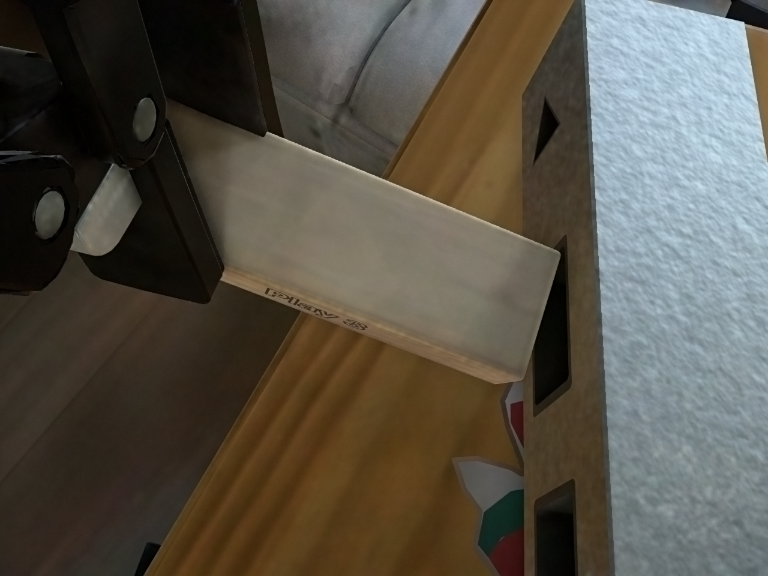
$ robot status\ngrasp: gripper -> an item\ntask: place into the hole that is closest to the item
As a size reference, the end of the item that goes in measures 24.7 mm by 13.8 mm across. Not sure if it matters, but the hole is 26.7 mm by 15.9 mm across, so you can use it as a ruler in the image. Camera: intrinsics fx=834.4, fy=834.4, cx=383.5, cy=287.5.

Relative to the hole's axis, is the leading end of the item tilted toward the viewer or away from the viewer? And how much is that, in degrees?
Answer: 0°

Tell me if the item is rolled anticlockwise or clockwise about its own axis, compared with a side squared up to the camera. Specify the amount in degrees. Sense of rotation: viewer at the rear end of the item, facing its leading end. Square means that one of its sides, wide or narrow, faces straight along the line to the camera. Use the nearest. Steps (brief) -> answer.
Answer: Across its leading end, its midline runs from (509, 383) to (547, 259)
Square to the camera, that would run from (504, 382) to (554, 257)
So it's rolled about 15° anticlockwise
Answer: 15° anticlockwise

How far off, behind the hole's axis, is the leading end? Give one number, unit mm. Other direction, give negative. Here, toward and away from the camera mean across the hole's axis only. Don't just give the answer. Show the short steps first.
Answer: Leading end at (529, 320), hole at (549, 326)
Gap along the axis ≈ 5.1 mm
Pushed straight in, it lands at (555, 324)
Its miss has a component of 5.2 px toward the viewer
Scale that way ≈ 1.91 px/mm
Offset = 5.2 / 1.91 = 2.7 mm
Answer: -2.7

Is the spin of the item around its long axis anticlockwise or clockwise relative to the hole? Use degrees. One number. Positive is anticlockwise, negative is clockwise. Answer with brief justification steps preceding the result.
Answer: Across its leading end, its midline runs from (509, 383) to (547, 259)
Matched to the hole, that would run from (517, 380) to (539, 264)
So it's rolled about 16° clockwise
Answer: -16

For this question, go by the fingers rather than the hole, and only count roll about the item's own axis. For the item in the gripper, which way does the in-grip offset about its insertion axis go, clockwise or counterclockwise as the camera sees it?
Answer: clockwise

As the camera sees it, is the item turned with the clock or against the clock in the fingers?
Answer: with

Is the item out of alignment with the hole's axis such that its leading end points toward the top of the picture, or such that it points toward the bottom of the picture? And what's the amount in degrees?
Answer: 12° down

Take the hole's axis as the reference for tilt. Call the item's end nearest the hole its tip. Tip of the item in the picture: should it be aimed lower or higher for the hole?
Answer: higher
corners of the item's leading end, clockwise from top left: (533, 265), (563, 251), (524, 382), (496, 385)
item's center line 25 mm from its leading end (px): (404, 271)
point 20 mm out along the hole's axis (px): (446, 309)
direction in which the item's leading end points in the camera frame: [0.92, 0.36, 0.15]
